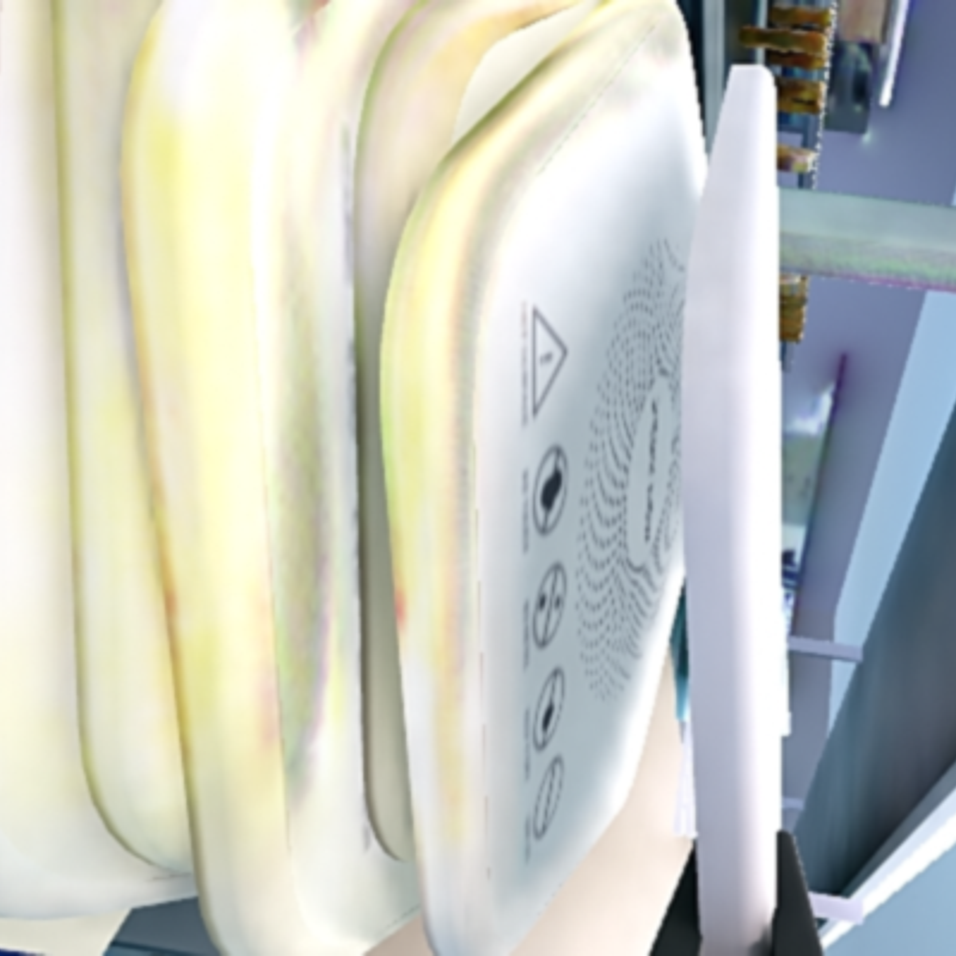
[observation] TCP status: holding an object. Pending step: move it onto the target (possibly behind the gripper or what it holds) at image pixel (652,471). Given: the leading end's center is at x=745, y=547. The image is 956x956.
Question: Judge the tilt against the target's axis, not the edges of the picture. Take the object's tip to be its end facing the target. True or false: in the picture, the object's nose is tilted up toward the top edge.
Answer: False

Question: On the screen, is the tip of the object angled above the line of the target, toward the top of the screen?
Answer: No

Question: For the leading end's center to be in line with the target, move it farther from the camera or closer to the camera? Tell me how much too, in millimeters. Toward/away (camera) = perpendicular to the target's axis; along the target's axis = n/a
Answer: Unclear from this view: probably between 0.0 mm and 16.0 mm farther. I'd look again from closer, or from another side.

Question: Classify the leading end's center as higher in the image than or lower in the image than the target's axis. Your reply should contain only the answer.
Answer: lower

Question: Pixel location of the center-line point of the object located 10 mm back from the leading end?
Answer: x=777, y=547

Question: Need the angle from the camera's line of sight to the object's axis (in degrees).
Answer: 86.7°

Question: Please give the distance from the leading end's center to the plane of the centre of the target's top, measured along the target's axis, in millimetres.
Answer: 34.1 mm

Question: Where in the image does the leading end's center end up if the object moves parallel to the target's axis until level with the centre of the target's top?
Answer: x=638, y=532
